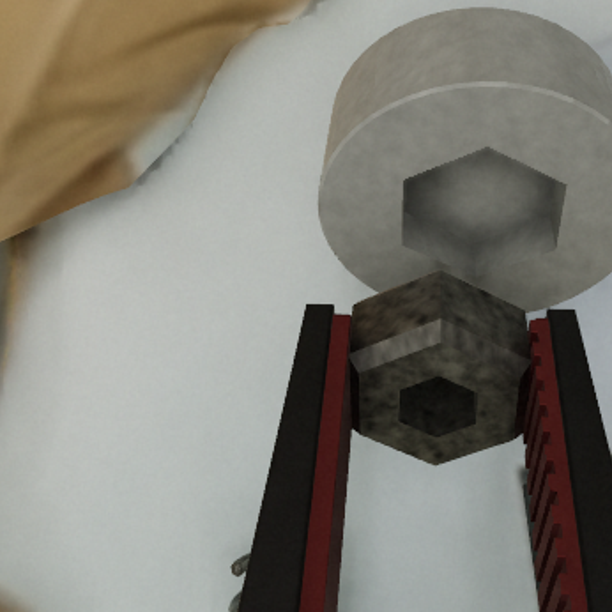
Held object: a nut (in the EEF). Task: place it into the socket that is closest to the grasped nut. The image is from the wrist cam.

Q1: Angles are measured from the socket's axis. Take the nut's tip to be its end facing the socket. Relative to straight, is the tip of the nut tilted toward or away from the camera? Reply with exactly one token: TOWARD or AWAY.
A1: AWAY
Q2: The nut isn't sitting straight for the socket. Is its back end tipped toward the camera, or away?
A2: Toward
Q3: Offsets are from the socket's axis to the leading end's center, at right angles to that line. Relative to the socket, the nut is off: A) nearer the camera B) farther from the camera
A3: B
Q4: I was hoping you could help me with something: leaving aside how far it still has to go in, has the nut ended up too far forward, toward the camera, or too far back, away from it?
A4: back
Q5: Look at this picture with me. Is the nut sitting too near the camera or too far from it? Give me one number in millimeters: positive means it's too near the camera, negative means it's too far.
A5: -10.4 mm
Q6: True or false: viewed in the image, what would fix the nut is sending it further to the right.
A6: True
